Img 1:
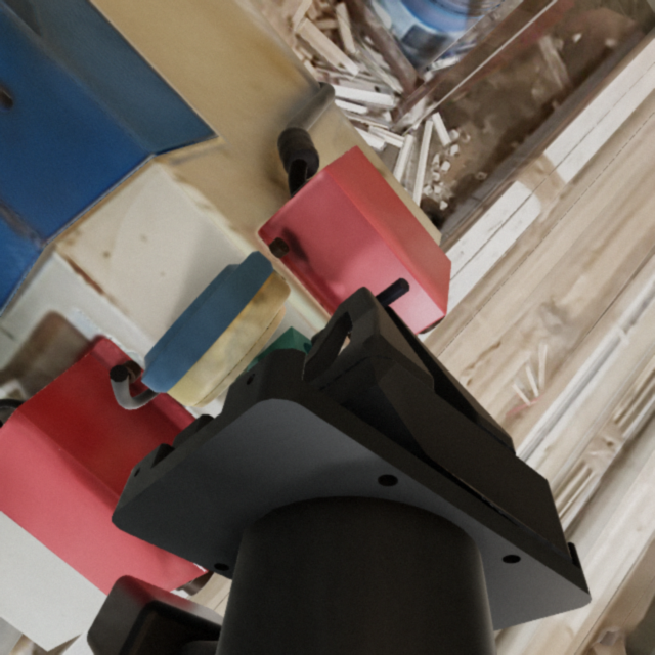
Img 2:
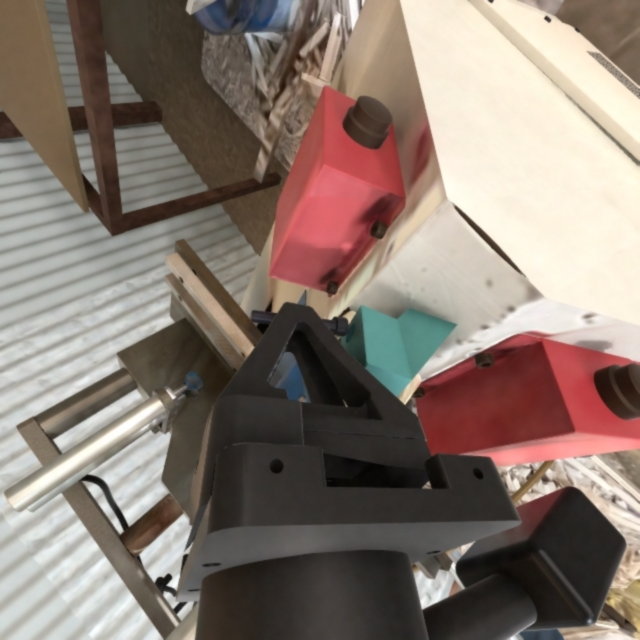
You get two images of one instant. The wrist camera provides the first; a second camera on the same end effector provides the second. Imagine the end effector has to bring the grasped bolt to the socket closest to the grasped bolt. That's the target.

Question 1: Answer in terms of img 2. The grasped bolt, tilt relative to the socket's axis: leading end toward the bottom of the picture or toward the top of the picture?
up
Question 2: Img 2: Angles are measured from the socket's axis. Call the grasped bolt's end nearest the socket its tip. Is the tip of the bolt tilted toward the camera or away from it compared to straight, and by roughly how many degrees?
Away from the camera, 10.6°
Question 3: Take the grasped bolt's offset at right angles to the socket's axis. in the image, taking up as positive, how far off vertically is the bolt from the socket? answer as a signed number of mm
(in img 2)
+1.8 mm
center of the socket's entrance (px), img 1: (312, 352)
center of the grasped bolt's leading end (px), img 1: (319, 345)
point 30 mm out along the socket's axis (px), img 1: (365, 306)
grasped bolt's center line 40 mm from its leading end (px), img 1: (389, 295)
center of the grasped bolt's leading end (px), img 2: (344, 327)
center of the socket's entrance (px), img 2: (350, 333)
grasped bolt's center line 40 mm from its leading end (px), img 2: (268, 318)
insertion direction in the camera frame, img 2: [0.91, 0.36, 0.20]
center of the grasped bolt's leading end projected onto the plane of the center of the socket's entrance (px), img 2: (351, 329)
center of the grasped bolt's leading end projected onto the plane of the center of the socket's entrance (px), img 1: (313, 350)
